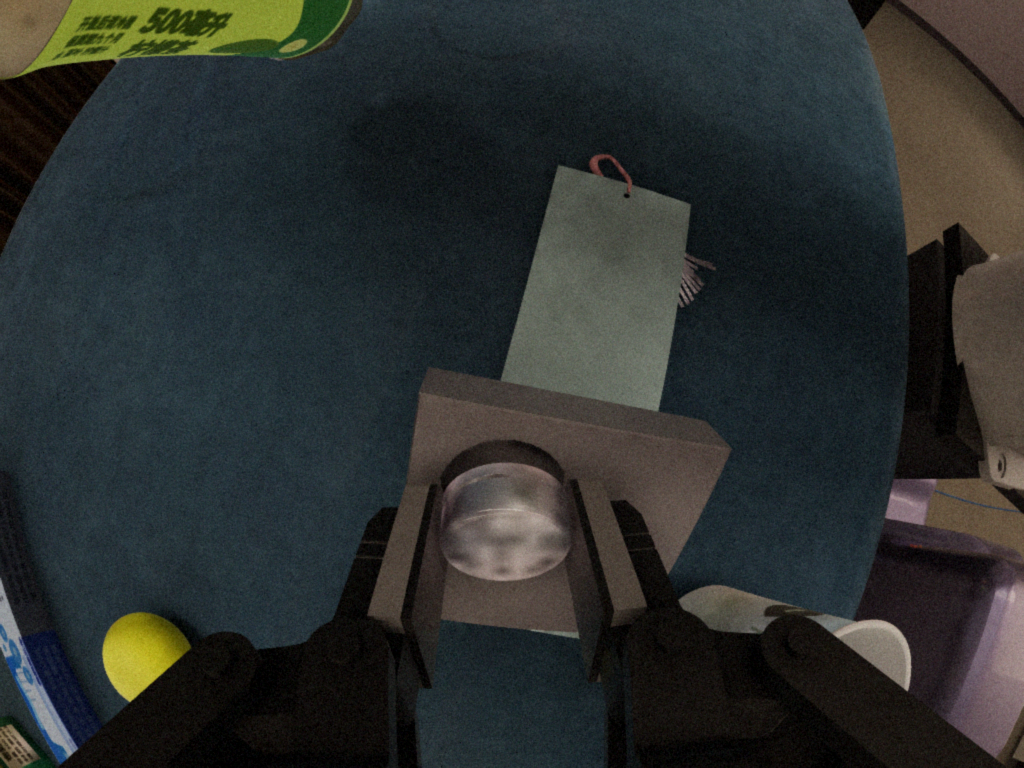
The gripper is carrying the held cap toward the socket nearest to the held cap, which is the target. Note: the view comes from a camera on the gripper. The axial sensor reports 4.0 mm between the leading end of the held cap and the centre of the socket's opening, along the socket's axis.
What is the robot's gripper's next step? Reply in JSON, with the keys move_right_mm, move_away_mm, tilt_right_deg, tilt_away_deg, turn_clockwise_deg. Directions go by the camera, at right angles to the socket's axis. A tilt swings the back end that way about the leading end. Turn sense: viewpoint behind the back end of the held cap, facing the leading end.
{"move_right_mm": -0.2, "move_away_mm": 0.5, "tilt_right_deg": 1, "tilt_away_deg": -13, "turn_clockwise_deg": 0}
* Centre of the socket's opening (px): (503,497)
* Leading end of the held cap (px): (504,505)
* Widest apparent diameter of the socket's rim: 131 px
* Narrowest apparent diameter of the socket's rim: 106 px
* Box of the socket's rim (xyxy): [437, 440, 568, 545]
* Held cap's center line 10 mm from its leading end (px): (505,542)
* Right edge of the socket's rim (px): (568,493)
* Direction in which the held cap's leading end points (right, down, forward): [-0.03, -0.57, 0.82]
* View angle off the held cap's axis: 50 deg
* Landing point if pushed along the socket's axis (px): (504,495)
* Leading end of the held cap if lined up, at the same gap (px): (503,507)
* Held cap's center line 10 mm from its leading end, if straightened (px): (506,535)
